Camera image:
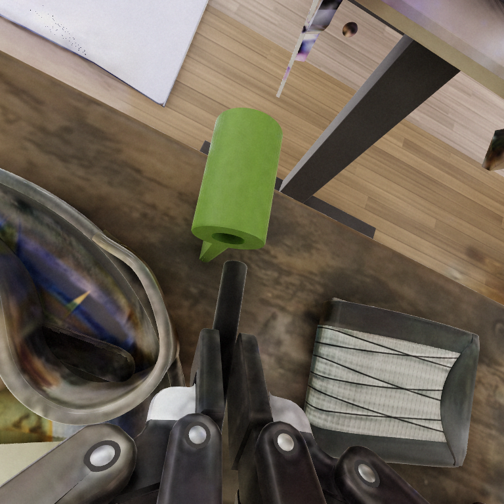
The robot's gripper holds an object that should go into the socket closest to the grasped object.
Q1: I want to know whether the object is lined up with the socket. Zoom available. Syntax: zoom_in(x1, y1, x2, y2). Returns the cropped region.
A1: zoom_in(140, 210, 290, 360)
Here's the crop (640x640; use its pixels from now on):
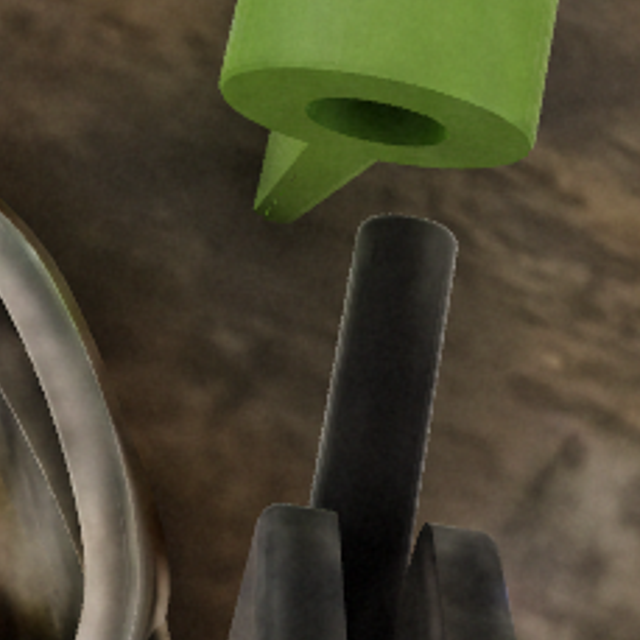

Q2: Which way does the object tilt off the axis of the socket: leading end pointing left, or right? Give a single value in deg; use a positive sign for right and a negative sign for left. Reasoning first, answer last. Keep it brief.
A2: Leading end at (409, 223)
30 mm back along its center line: (358, 534)
If it were straight, that would be at (352, 533)
The difference has a component of 5.3 px right
At about 10.73 px/mm, that's 5.3 / 10.73 = 0.5 mm
Its back end leans asin(0.5 / 30) = 1° that way, so its leading end points left
Answer: -1

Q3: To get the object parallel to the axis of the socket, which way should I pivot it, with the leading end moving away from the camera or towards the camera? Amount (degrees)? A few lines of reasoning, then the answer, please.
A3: If it were straight, the object would be seen about 79° from end-on
It's seen about 78° from end-on
Its back end leans 79 - 78 = 1° towards the camera, so its leading end points away from the camera
Answer: Towards, 1 degree
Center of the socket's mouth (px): (376, 123)
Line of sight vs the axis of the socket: 75 degrees
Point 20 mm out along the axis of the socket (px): (337, 323)
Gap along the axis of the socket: 8.8 mm
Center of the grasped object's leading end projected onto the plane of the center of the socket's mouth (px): (425, 139)
